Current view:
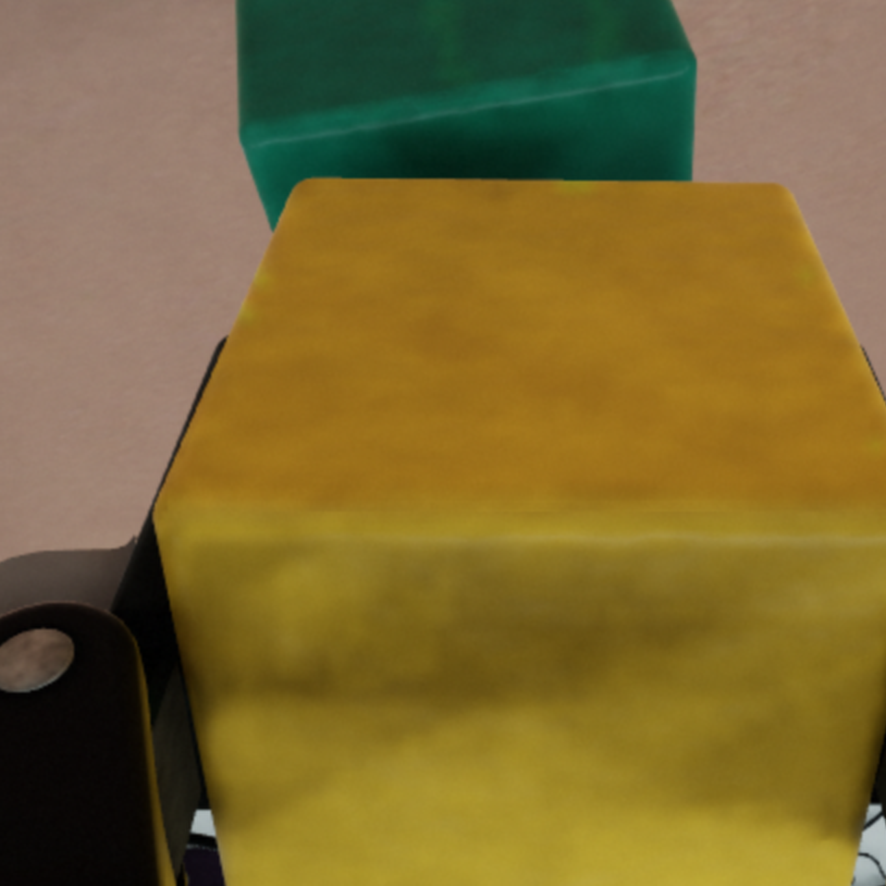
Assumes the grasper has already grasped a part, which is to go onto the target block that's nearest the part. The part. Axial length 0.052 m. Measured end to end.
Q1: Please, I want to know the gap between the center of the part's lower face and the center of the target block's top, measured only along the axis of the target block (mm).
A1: 17.8 mm
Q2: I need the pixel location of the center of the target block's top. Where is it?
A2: [496, 255]
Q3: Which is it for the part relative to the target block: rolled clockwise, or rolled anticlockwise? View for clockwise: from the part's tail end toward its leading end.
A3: clockwise
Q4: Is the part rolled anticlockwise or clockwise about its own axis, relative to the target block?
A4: clockwise
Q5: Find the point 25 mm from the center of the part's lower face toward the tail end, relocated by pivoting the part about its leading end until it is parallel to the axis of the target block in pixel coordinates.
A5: [588, 576]
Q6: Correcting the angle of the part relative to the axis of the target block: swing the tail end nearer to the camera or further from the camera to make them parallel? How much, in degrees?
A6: further, 21°
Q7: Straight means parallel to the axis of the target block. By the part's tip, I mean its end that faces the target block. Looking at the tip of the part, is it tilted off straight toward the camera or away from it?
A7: Away
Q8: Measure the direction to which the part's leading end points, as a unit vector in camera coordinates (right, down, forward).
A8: [-0.02, -0.49, 0.87]
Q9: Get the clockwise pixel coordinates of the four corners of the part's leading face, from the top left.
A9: [294, 171], [790, 176], [746, 539], [332, 539]
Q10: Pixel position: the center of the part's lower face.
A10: [542, 373]
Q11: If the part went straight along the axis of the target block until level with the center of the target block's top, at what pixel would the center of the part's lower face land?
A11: [515, 256]
